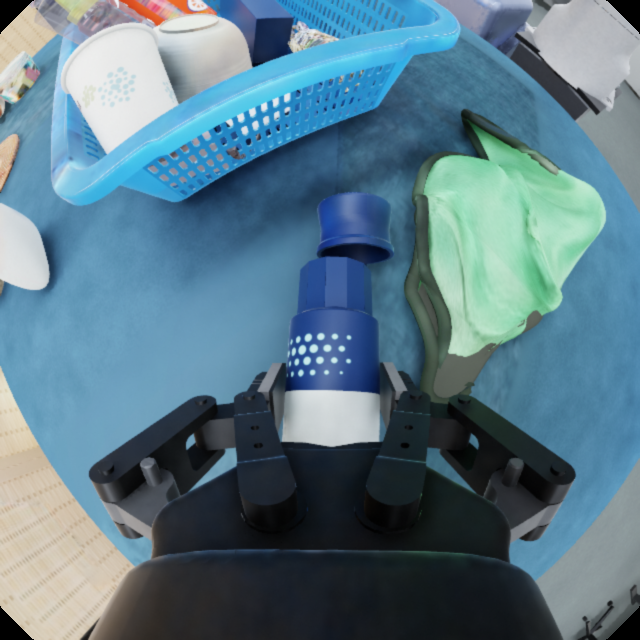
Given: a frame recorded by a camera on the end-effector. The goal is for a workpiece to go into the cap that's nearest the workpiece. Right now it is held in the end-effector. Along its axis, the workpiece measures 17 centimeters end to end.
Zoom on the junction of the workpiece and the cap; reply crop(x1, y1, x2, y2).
crop(140, 170, 480, 510)
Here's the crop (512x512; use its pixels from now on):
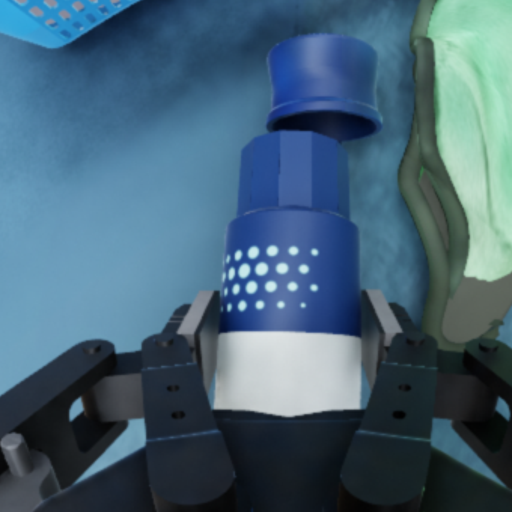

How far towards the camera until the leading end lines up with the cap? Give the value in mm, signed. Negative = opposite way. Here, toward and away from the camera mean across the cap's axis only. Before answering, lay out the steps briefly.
Leading end at (294, 157), cap at (324, 128)
Gap along the axis ≈ 13.6 mm
Pushed straight in, it lands at (294, 124)
Its miss has a component of 4.5 px closer to the camera
Scale that way ≈ 0.71 px/mm
Offset = 4.5 / 0.71 = 6.3 mm
So: -6.3

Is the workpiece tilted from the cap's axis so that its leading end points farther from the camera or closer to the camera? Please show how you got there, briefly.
If it were straight, the workpiece would be seen about 77° from end-on
It's seen about 62° from end-on
Its tail end leans 77 - 62 = 15° closer to the camera, so its leading end points farther from the camera
So: farther
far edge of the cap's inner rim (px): (322, 141)
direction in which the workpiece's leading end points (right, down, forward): [0.04, -0.94, 0.33]
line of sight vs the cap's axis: 74 degrees
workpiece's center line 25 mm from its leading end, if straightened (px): (293, 221)
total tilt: 15 degrees
